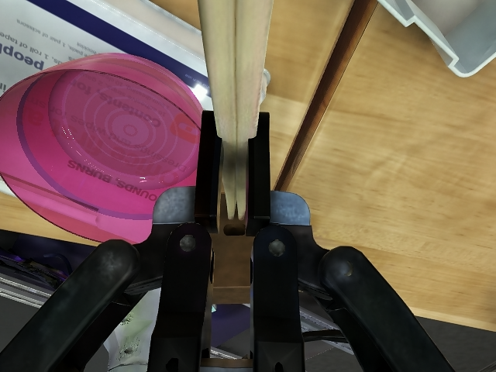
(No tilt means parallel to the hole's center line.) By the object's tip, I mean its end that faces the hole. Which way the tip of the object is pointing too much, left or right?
It points too much to the left.
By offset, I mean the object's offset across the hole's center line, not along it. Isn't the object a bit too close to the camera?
No
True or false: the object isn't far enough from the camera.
False
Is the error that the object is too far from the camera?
Yes
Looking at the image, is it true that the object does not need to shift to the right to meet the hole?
Yes
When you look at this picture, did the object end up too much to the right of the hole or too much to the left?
right
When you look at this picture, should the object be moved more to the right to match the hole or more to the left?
left
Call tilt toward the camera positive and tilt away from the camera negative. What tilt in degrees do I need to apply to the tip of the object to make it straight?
+18°
